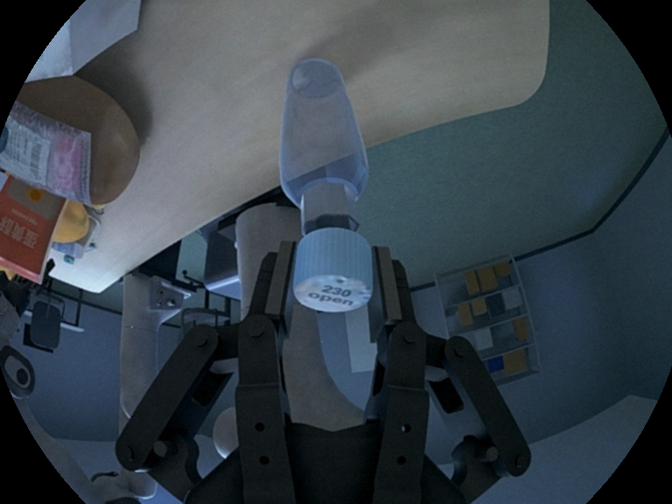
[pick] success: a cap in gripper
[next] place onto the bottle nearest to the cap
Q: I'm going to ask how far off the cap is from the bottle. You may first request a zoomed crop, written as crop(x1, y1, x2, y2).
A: crop(250, 190, 420, 360)
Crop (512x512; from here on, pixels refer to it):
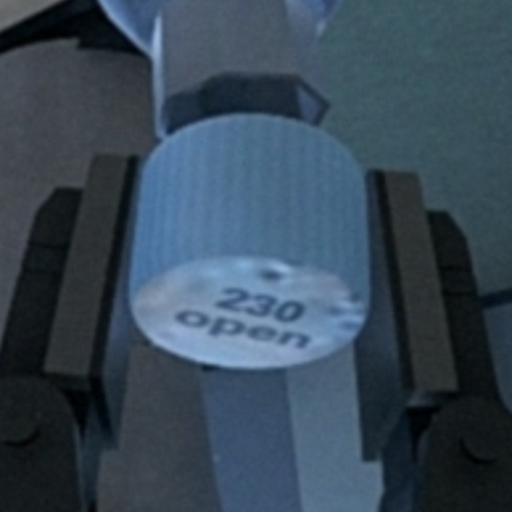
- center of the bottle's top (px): (242, 120)
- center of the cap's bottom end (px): (252, 189)
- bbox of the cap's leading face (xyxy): [141, 110, 364, 252]
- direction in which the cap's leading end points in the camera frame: [0.02, -0.78, 0.63]
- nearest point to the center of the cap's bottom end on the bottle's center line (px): (250, 191)
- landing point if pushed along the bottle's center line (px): (244, 118)
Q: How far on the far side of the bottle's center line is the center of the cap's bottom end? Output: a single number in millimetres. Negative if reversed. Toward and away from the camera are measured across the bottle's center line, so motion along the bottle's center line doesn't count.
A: -0.6
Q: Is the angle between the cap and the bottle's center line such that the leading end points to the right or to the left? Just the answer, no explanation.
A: right
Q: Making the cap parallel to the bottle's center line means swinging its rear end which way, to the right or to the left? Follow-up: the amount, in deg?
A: right, 7°
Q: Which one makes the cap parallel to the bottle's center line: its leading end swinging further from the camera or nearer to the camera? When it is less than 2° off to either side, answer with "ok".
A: nearer
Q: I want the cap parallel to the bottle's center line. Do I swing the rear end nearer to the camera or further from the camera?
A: further
